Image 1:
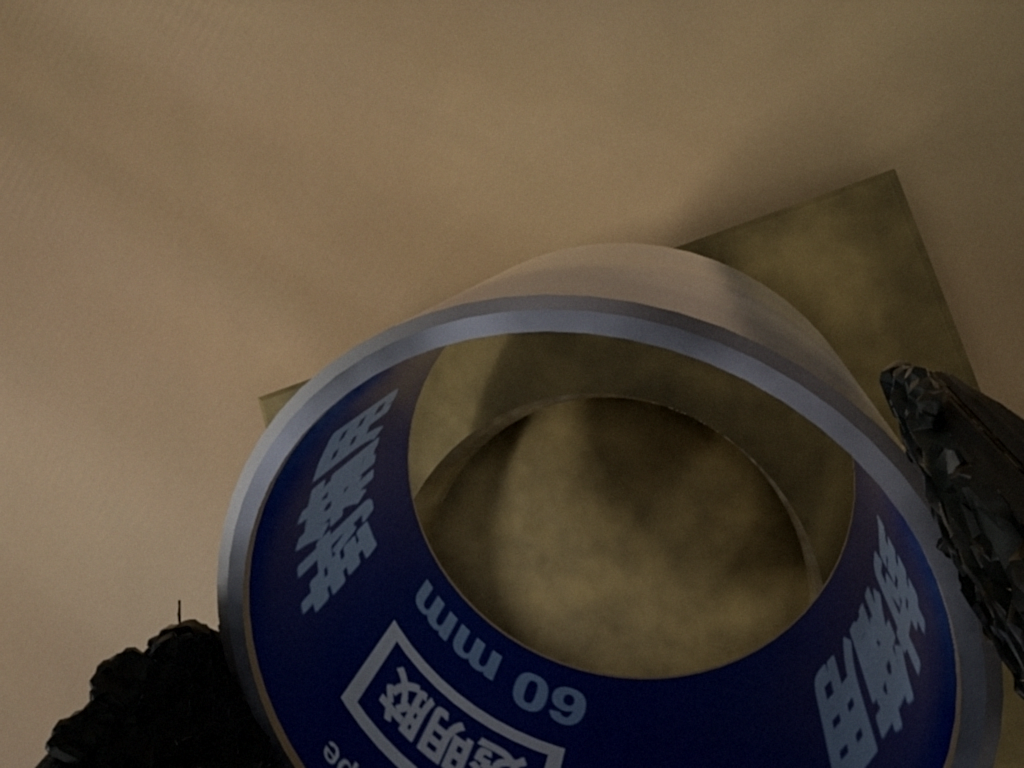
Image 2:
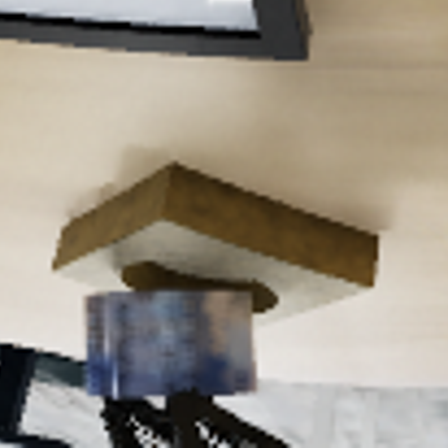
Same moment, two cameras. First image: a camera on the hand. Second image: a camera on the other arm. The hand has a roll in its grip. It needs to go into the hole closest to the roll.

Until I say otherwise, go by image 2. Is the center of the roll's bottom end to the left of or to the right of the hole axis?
left
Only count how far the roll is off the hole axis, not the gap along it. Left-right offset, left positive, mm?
14.8 mm
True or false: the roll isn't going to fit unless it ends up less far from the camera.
False
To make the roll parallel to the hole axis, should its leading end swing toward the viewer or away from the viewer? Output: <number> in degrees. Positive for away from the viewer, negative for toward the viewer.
13
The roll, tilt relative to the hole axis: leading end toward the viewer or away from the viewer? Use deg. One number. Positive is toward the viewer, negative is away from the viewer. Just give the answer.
13
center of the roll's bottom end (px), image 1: (615, 486)
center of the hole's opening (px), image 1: (592, 612)
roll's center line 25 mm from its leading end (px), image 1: (596, 555)
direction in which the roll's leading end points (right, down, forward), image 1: [0.24, -0.27, 0.93]
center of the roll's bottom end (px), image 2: (167, 296)
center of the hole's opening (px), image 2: (198, 290)
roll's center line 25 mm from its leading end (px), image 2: (169, 343)
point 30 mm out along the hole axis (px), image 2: (188, 341)
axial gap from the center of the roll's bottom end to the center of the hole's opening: 13.8 mm
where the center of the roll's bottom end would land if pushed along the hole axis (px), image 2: (172, 272)
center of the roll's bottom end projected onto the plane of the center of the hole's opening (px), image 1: (623, 480)
